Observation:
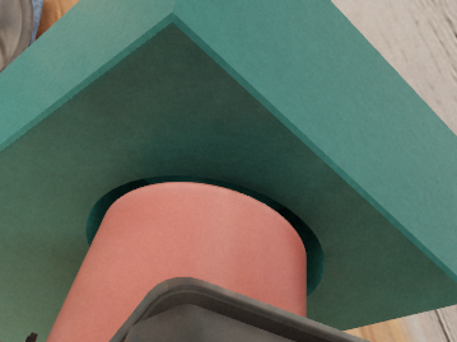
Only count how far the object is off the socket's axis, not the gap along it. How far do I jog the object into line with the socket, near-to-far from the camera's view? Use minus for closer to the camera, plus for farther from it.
+13.3 mm

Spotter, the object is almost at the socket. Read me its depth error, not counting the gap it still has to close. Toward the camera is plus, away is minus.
+13.3 mm
